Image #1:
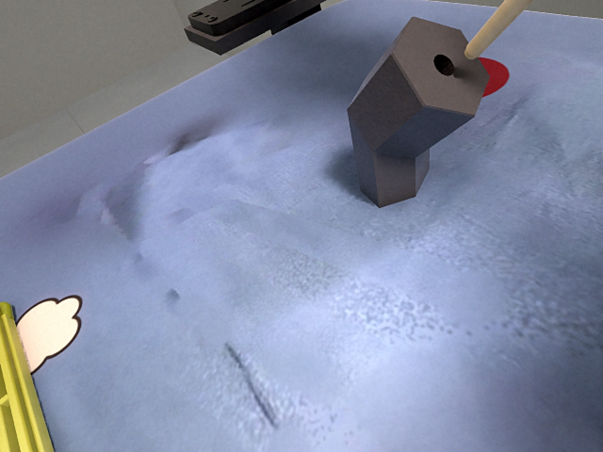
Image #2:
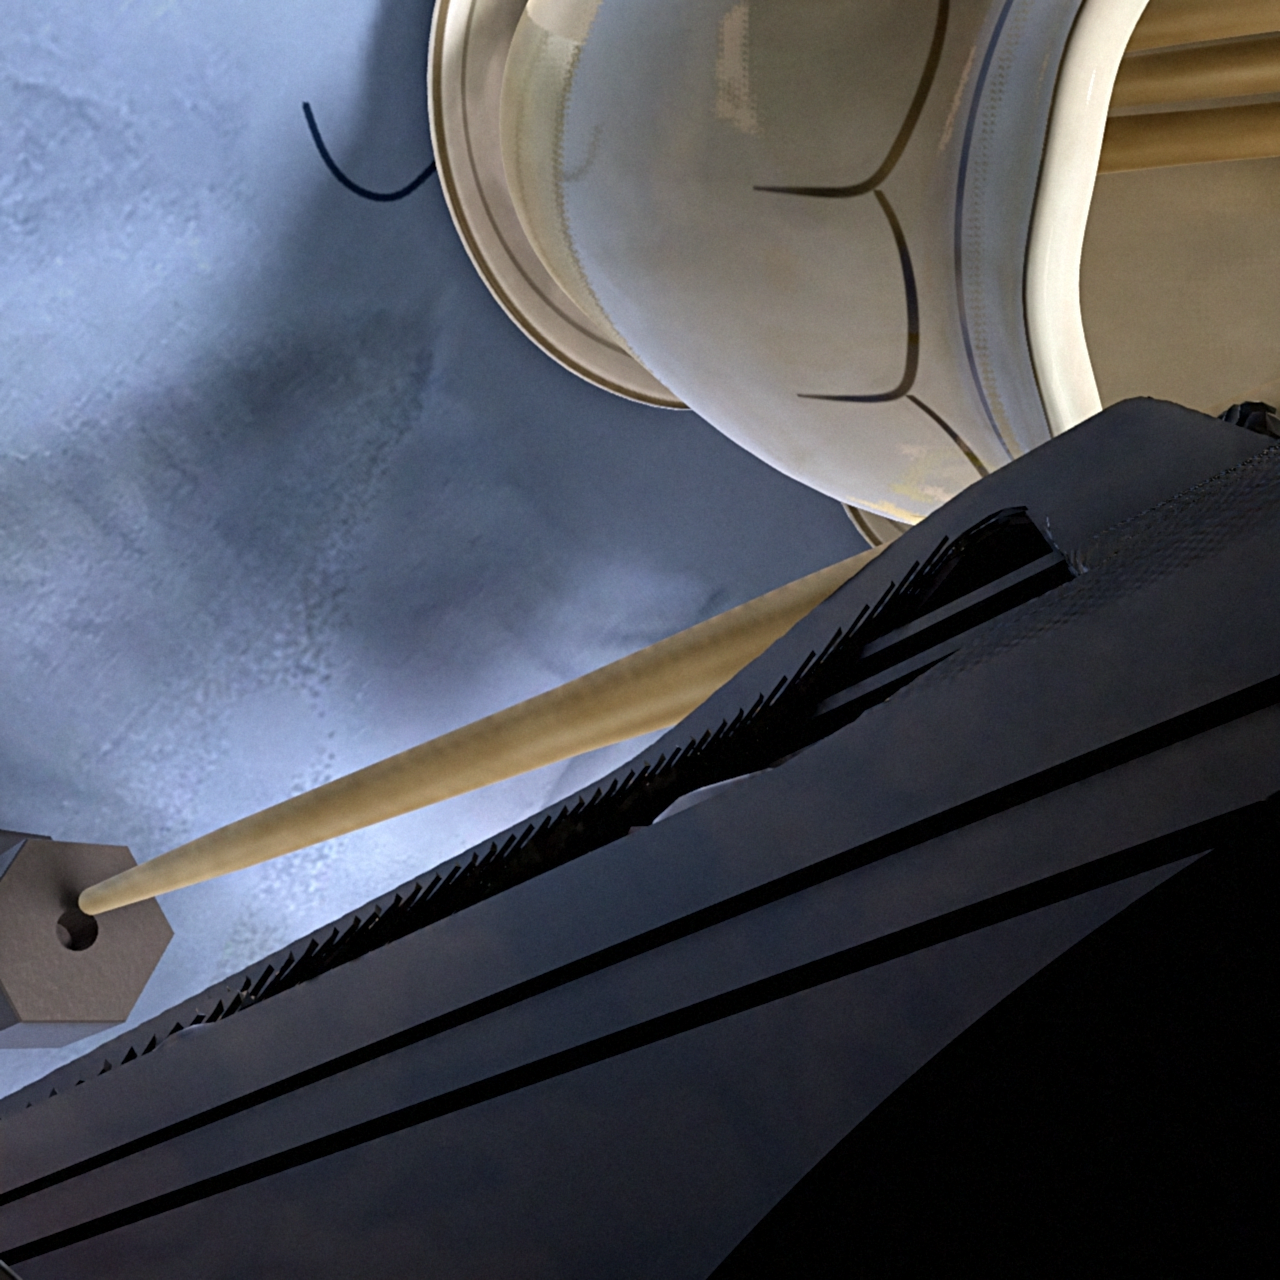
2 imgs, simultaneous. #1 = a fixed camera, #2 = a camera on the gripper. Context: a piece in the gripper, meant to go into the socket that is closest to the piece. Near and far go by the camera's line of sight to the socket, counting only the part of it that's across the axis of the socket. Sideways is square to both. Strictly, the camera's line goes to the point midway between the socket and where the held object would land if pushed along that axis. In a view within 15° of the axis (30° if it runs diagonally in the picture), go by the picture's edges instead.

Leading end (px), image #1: (469,55)
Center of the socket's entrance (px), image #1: (444,65)
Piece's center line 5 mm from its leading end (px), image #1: (484,38)
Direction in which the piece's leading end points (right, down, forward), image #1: [-0.27, 0.33, 0.91]
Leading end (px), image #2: (88,902)
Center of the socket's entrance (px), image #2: (77,929)
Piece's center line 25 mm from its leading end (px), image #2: (154,877)
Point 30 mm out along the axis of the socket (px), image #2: (166,883)
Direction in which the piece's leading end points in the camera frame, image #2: [-0.63, 0.26, 0.73]
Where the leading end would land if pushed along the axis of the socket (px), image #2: (73,910)
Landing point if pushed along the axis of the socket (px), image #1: (453,69)
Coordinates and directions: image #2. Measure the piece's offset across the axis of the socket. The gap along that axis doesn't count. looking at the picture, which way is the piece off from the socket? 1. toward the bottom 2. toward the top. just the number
2
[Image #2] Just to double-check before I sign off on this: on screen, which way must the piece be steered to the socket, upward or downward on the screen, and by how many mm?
Downward, 2.8 mm
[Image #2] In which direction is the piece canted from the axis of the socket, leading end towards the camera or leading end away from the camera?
Away
